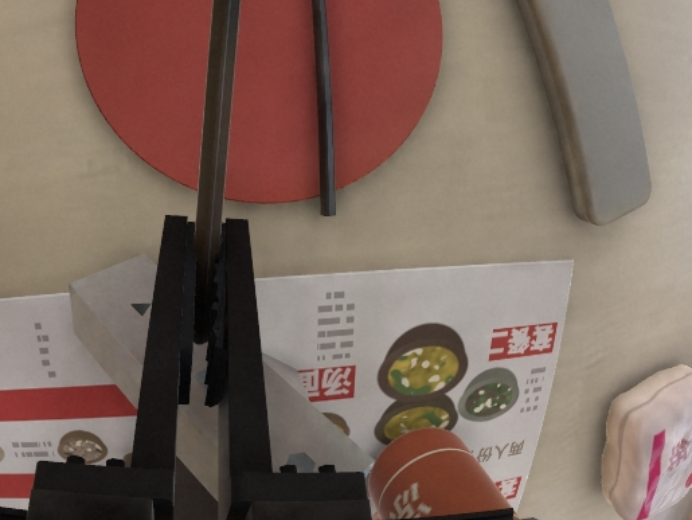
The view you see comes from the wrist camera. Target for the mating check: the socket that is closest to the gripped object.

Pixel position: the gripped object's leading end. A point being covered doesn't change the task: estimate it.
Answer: (199, 337)
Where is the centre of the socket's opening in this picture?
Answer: (212, 378)
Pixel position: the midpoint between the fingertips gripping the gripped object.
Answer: (203, 253)
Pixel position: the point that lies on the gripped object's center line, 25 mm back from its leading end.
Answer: (205, 266)
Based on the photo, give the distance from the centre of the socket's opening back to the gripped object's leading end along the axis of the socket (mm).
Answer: 22
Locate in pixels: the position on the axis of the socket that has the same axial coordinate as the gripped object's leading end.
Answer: (218, 331)
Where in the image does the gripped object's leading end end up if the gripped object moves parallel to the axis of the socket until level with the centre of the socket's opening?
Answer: (195, 384)
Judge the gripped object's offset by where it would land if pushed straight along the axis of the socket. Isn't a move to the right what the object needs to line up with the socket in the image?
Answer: Yes
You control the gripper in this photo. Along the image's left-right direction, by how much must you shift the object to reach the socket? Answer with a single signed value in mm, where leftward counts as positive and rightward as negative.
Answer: -5 mm
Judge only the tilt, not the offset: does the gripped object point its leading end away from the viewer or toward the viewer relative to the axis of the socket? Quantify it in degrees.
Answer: 7° toward
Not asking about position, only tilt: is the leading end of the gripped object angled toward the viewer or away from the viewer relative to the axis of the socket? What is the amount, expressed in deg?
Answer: 7° toward
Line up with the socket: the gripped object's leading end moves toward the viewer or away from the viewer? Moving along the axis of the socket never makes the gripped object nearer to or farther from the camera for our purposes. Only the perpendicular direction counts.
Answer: away
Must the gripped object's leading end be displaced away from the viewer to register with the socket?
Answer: yes
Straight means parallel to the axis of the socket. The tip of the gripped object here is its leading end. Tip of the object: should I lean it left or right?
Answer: Left.
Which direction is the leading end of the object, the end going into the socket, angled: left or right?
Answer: right
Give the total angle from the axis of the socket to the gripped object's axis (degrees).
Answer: 8
